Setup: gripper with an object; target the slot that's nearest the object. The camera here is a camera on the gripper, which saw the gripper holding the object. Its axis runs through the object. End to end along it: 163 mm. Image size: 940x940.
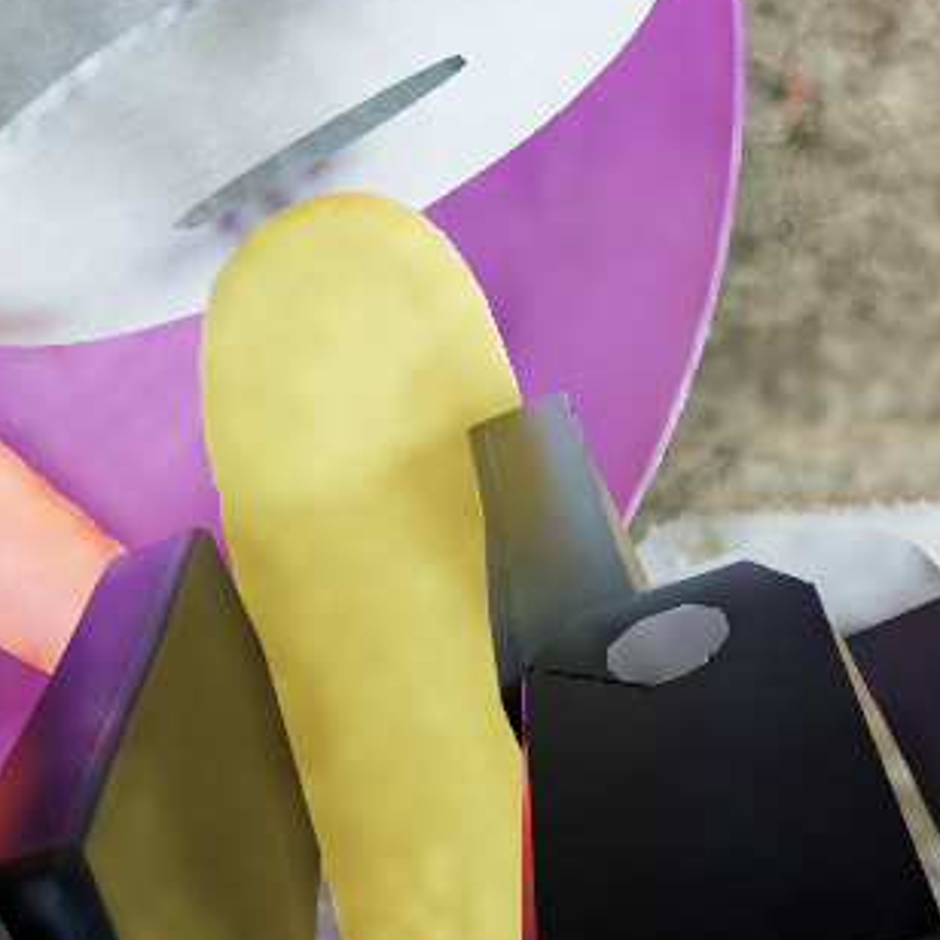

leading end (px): (302, 201)
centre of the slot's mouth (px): (320, 144)
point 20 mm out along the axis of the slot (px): (453, 398)
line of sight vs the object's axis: 71°
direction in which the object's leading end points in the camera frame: [-0.29, -0.89, 0.36]
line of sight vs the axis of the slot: 71°
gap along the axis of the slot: 1.3 mm
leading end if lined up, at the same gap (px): (328, 160)
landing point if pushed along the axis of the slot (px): (294, 186)

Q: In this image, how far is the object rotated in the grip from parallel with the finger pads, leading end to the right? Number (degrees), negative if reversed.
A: 3

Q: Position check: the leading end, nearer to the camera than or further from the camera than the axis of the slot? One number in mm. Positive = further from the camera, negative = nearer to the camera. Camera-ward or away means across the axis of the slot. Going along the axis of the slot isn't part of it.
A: 5.7

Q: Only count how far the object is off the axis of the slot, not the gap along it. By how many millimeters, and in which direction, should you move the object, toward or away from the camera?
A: 5.7 mm toward the camera

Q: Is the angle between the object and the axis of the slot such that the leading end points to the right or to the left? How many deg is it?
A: right, 11°

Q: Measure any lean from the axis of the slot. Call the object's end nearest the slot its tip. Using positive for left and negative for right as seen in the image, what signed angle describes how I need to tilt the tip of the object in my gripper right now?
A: 11°

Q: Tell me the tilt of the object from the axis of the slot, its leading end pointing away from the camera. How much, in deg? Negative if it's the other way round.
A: 1
